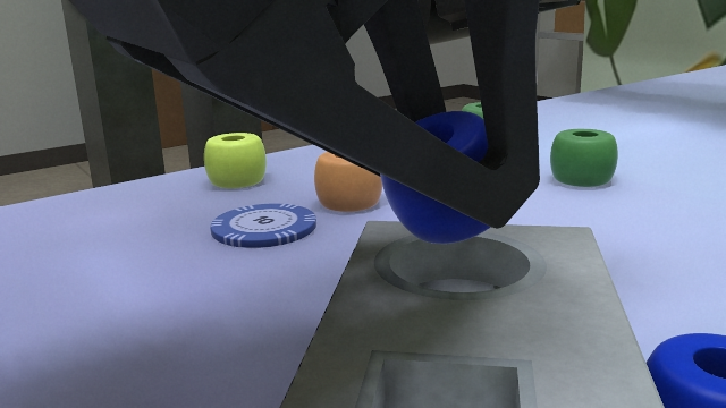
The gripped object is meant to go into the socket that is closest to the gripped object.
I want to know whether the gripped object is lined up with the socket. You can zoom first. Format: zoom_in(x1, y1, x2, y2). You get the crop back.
zoom_in(350, 80, 630, 360)
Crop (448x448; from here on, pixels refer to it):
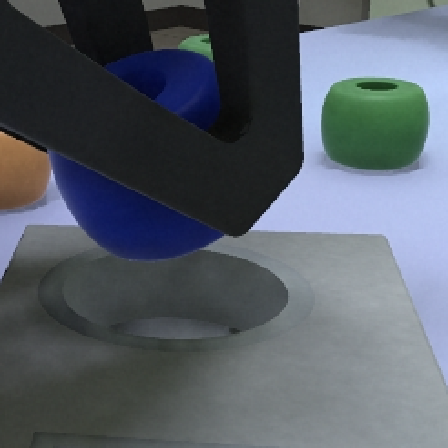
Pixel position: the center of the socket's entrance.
x=173, y=289
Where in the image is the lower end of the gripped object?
x=177, y=211
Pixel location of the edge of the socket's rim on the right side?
x=288, y=292
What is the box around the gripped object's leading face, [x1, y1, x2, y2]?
[97, 160, 260, 268]
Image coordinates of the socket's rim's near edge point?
x=172, y=338
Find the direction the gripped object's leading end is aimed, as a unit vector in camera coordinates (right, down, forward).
[0.39, 0.78, 0.50]
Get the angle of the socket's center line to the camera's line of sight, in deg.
66
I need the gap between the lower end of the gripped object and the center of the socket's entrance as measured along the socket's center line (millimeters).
12.4
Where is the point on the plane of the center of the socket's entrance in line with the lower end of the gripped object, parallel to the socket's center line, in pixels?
x=176, y=289
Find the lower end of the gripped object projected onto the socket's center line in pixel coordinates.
x=175, y=211
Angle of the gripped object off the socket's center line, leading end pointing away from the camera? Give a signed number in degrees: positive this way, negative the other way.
+16
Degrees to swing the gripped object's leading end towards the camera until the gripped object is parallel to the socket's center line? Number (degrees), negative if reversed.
+16
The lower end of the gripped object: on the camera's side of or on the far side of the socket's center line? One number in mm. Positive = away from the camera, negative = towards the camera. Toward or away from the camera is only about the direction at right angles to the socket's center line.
-0.1
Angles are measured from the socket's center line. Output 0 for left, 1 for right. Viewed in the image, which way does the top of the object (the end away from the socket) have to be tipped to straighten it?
1
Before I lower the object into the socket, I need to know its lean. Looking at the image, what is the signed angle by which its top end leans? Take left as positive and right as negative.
19°
